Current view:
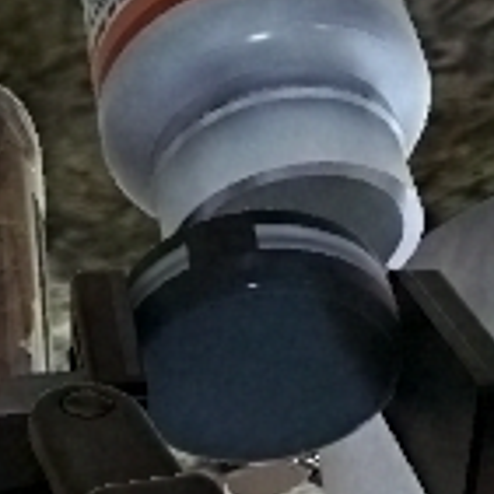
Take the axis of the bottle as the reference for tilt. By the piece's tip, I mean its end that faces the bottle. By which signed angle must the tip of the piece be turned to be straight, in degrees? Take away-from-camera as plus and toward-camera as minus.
-10°
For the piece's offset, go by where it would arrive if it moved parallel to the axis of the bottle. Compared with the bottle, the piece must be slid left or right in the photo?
Right
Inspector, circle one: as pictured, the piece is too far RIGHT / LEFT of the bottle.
Left
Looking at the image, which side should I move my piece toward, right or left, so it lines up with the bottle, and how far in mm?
Right, 8 mm
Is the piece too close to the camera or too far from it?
Too far
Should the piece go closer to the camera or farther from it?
Closer
